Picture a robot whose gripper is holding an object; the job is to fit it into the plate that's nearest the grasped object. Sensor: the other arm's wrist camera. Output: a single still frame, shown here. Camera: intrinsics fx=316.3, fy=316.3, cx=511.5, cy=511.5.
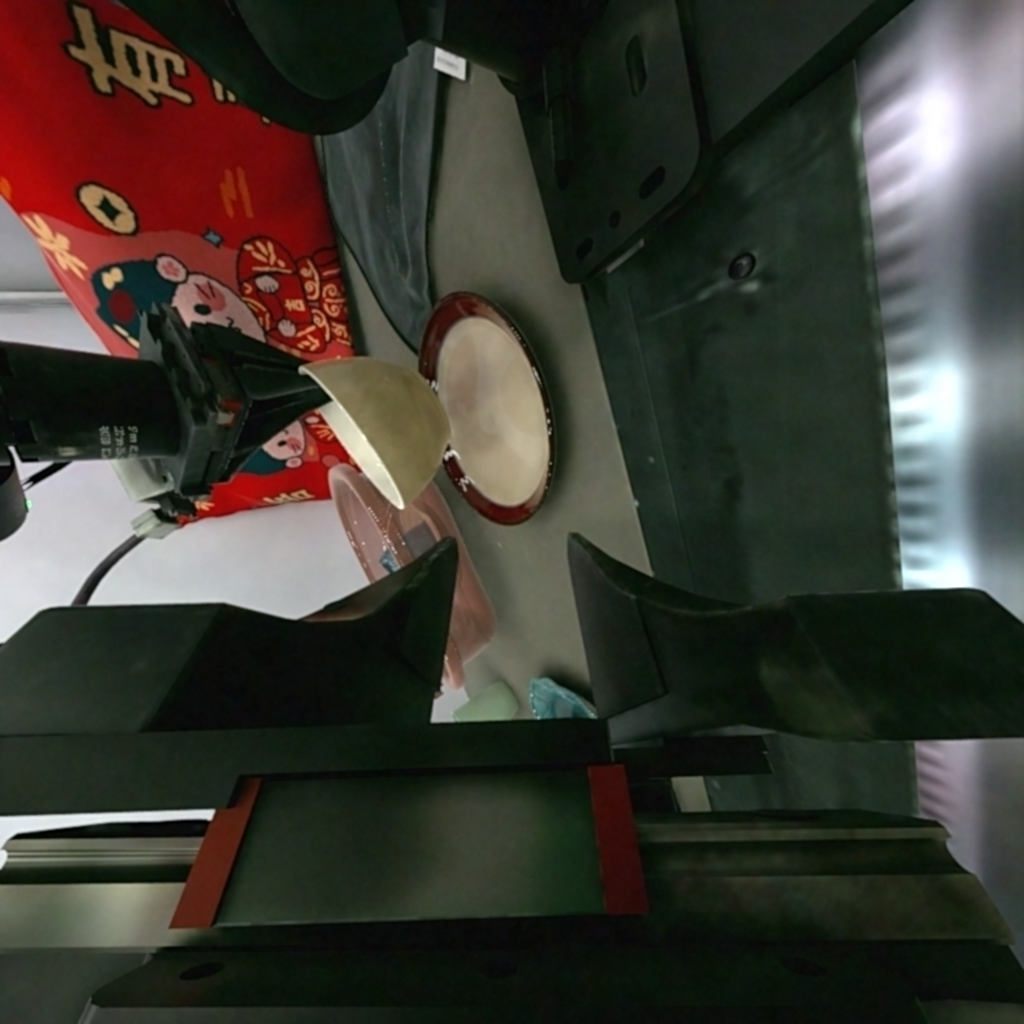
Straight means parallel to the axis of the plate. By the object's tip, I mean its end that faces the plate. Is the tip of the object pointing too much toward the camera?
Yes
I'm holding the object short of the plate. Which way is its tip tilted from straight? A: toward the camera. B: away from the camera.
A
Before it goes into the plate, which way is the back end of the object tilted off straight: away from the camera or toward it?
The back end is tilted 3° away from the camera.
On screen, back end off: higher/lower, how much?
Lower, 15°
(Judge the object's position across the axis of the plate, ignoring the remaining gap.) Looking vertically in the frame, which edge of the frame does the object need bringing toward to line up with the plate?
The bottom edge
